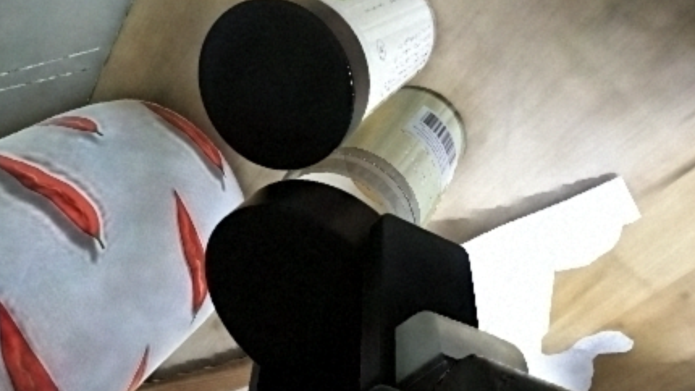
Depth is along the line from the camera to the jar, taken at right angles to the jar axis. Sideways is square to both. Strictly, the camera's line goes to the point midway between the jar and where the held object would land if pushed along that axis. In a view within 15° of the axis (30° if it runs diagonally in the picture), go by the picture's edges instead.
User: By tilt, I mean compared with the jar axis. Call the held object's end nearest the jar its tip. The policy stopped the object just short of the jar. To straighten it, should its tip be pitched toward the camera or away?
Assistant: Its tip should be pitched away from the camera.

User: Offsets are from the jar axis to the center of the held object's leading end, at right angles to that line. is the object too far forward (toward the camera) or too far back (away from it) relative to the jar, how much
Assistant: too far forward, 19.8 mm

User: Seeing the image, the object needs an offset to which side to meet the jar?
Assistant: The left

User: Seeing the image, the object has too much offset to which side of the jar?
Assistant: The right

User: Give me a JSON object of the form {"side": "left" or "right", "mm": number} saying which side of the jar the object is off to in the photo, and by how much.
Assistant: {"side": "right", "mm": 5.2}

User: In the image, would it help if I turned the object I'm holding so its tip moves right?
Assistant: No
